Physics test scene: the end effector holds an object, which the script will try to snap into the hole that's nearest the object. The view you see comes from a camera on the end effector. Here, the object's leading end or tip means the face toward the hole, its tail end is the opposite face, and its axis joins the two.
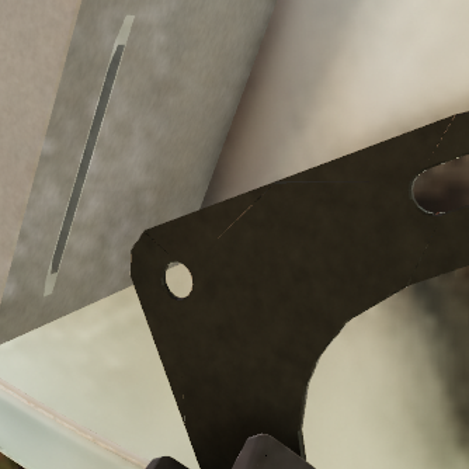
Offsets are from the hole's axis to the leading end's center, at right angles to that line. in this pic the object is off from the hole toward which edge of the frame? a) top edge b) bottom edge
b
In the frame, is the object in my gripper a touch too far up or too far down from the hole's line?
down
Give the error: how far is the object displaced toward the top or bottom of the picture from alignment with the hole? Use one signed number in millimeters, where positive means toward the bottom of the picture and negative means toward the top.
+8.2 mm
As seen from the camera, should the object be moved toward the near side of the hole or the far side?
near
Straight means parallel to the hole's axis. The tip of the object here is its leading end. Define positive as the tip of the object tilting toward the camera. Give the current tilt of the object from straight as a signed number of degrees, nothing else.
-6
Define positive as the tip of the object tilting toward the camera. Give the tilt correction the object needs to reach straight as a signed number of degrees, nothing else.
6
